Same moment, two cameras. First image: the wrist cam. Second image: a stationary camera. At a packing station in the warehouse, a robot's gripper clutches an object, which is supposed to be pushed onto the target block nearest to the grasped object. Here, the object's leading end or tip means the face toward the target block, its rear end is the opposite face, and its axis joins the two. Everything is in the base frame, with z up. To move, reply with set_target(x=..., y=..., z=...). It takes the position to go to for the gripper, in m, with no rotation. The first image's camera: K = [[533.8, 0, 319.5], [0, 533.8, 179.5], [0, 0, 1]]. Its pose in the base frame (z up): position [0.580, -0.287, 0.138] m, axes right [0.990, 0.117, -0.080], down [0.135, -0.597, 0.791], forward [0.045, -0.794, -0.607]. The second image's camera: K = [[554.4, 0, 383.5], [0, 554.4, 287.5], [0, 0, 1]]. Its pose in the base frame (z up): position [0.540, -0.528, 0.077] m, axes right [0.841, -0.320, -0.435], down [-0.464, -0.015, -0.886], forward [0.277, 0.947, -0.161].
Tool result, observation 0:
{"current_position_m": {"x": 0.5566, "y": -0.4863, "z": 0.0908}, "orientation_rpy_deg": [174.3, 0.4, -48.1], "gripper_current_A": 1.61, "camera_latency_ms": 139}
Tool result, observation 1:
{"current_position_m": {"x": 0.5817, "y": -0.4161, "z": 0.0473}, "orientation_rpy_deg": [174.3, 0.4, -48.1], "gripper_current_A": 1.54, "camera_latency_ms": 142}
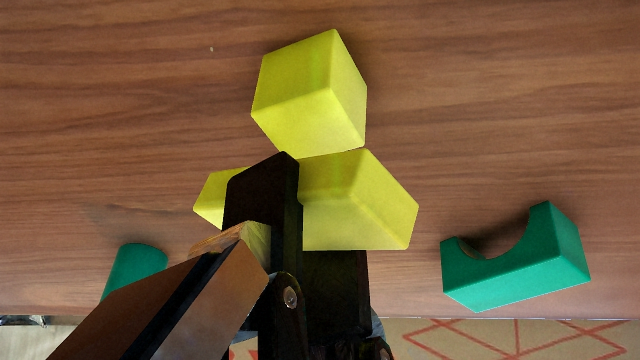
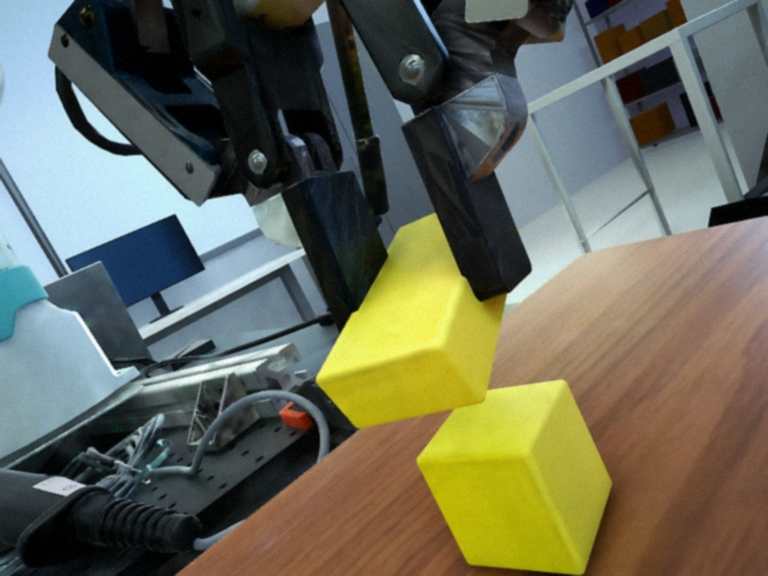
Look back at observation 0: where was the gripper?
{"x": 0.5566, "y": -0.4863, "z": 0.0908}
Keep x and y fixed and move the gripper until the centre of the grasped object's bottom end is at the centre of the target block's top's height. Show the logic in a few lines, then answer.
Now at {"x": 0.5817, "y": -0.4161, "z": 0.0473}
Move by {"x": 0.0000, "y": 0.0000, "z": -0.0240}
x: 0.5817 + 0.0000 = 0.5817
y: -0.4161 + 0.0000 = -0.4161
z: 0.0473 - 0.0240 = 0.0233
Answer: set_target(x=0.5817, y=-0.4161, z=0.0233)
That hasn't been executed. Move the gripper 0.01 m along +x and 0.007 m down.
set_target(x=0.5917, y=-0.4161, z=0.0403)
